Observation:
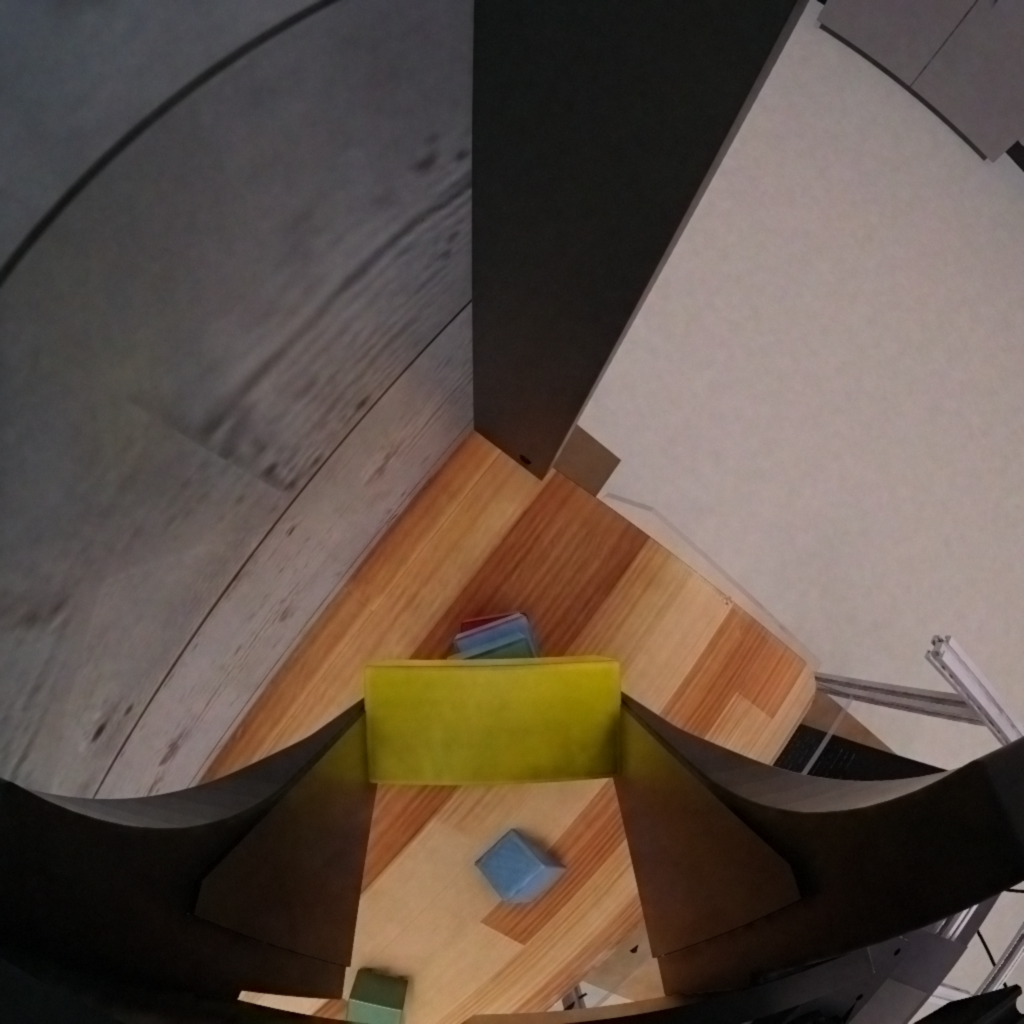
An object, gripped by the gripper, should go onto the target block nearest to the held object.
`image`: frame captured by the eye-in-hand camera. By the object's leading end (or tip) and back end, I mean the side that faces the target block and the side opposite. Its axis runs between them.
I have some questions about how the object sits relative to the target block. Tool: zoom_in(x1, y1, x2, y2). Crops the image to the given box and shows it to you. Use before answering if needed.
zoom_in(360, 510, 700, 850)
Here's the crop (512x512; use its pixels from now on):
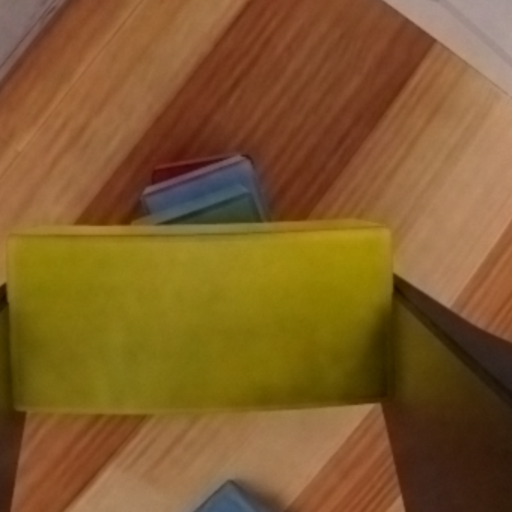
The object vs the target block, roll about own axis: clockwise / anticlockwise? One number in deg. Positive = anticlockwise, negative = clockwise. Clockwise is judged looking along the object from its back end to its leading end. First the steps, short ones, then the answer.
Across its leading end, its midline runs from [41, 299] to [360, 292]
Matched to the target block, that would run from [51, 348] to [350, 243]
So it's rolled about 19° clockwise
Answer: -19
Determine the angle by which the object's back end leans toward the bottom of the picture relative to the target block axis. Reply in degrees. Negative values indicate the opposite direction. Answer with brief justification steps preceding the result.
Leading end at [200, 299]
20 mm back along its center line: [200, 317]
If it were straight, that would be at [204, 324]
The difference has a component of 7.3 px toward the top of the picture
At about 5.87 px/mm, that's 7.3 / 5.87 = 1.2 mm
Its back end leans asin(1.2 / 20) = 3° that way, so its leading end points toward the bottom of the picture
Answer: -3
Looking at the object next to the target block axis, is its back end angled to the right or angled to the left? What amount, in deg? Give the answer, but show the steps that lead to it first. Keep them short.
Leading end at [200, 299]
20 mm back along its center line: [200, 317]
If it were straight, that would be at [204, 324]
The difference has a component of 3.4 px to the left
At about 6.2 px/mm, that's 3.4 / 6.2 = 0.5 mm
Its back end leans asin(0.5 / 20) = 1° that way, so its leading end points to the right
Answer: left, 1°
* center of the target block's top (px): [210, 276]
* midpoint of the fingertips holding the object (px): [196, 291]
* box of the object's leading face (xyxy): [39, 217, 361, 372]
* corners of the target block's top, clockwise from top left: [123, 236], [250, 191], [296, 313], [170, 358]
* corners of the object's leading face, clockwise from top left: [39, 224], [357, 217], [361, 364], [44, 372]
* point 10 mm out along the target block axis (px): [212, 285]
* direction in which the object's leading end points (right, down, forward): [-0.04, 0.22, 0.97]
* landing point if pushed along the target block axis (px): [197, 278]
